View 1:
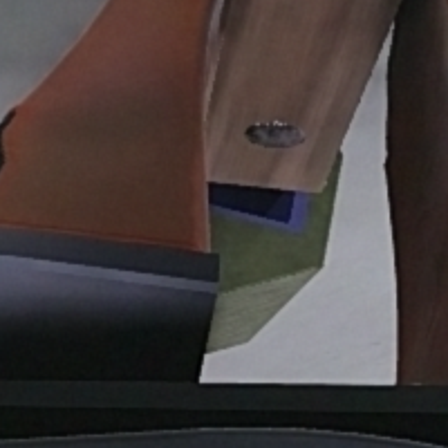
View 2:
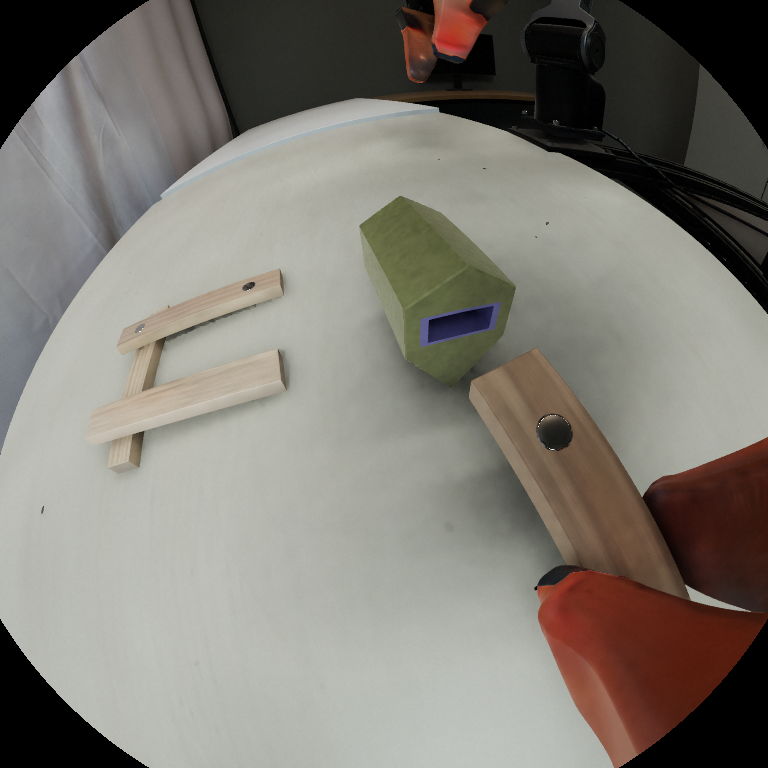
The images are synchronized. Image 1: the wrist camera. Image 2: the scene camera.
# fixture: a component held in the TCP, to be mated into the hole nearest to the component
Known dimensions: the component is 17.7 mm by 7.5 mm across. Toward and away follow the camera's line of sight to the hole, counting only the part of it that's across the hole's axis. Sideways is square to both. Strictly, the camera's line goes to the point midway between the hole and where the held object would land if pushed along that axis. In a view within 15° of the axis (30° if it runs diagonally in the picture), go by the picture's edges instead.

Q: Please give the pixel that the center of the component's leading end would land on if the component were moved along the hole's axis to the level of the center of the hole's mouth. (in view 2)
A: (463, 311)
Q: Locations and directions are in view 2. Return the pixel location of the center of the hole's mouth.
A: (461, 323)
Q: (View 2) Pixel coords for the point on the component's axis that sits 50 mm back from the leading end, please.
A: (627, 573)
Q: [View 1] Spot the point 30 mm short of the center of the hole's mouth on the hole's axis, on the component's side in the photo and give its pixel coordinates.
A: (283, 110)
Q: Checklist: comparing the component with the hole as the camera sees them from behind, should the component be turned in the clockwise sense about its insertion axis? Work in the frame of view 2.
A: Yes
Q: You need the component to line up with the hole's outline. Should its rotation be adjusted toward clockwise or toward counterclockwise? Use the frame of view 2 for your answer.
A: It should be adjusted toward clockwise.
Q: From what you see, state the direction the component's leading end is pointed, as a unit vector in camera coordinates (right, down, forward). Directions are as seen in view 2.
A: [-0.38, -0.75, 0.53]
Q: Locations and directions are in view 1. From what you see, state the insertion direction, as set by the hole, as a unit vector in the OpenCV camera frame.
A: [-0.10, 0.35, 0.93]
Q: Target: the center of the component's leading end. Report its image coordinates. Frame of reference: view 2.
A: (502, 371)
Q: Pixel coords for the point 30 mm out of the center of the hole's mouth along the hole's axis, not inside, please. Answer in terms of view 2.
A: (517, 418)
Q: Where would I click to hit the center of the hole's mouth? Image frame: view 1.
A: (233, 182)
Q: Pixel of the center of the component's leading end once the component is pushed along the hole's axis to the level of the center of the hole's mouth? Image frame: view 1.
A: (226, 208)
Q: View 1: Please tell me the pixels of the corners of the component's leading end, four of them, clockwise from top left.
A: (195, 131), (324, 145), (321, 195), (191, 180)
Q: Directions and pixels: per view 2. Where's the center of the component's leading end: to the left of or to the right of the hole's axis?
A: Right
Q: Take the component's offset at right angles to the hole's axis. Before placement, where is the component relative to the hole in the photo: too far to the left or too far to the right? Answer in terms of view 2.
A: It's too far to the right.
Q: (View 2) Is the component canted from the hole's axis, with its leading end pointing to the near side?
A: Yes
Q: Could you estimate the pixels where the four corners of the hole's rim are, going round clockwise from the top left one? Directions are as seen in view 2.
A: (428, 319), (494, 305), (488, 328), (427, 343)
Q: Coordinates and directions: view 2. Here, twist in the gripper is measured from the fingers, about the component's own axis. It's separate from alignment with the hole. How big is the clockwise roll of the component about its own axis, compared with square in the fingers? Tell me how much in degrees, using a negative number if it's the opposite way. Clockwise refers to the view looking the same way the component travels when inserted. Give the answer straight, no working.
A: -1
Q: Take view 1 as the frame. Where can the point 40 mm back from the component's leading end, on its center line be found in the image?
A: (299, 27)
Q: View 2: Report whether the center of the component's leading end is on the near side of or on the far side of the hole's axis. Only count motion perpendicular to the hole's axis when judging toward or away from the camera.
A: Near side
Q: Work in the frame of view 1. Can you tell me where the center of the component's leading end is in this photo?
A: (258, 163)
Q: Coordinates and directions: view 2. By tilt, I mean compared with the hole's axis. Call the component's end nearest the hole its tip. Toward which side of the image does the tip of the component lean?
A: Left
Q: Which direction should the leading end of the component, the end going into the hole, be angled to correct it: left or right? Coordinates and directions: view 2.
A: right
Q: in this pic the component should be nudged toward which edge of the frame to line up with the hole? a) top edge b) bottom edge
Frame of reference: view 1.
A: a
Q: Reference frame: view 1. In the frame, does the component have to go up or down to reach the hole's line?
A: It has to go up in the frame.
